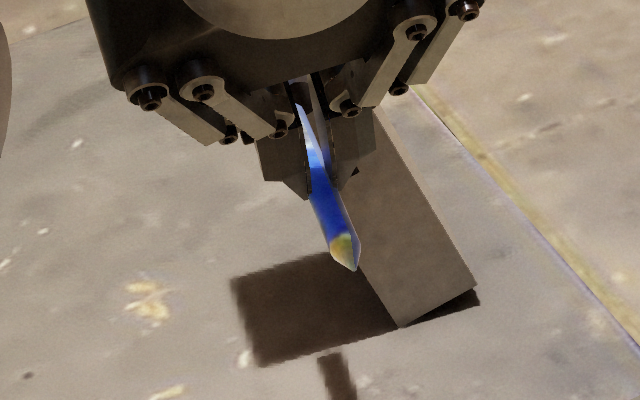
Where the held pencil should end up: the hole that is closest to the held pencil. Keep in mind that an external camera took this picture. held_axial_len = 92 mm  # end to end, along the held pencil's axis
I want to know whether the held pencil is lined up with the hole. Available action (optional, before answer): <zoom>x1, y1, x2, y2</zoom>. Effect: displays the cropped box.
<zoom>230, 50, 340, 160</zoom>
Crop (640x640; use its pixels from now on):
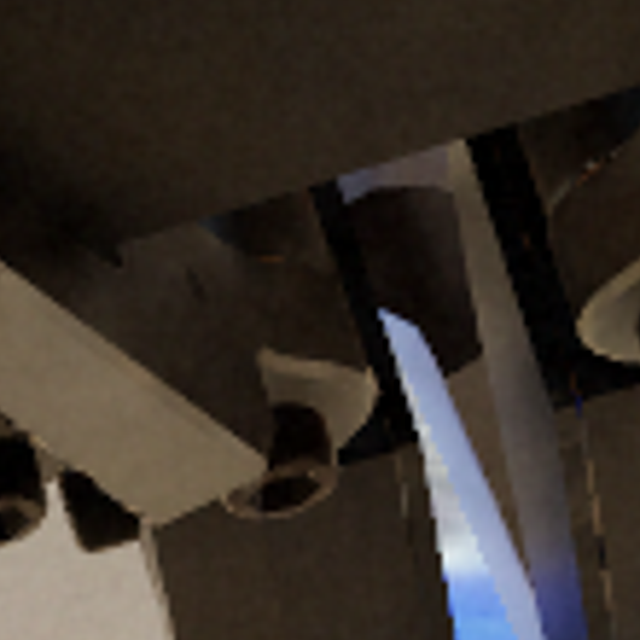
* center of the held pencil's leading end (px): (353, 381)
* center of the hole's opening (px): (398, 289)
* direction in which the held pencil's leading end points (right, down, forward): [-0.19, -0.47, 0.86]
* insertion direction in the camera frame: [-0.22, -0.53, 0.82]
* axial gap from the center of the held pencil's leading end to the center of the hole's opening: 2 mm
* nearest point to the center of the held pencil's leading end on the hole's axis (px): (406, 310)
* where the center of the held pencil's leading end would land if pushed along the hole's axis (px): (345, 360)
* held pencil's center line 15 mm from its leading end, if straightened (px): (416, 535)
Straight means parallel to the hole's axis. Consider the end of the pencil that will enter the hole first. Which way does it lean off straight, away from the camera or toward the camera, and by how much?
Away from the camera, 4.8°
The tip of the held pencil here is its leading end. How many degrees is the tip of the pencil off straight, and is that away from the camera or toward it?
4.8°, away from the camera
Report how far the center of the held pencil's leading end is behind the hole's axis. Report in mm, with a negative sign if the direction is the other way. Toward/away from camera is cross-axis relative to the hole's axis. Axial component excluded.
3
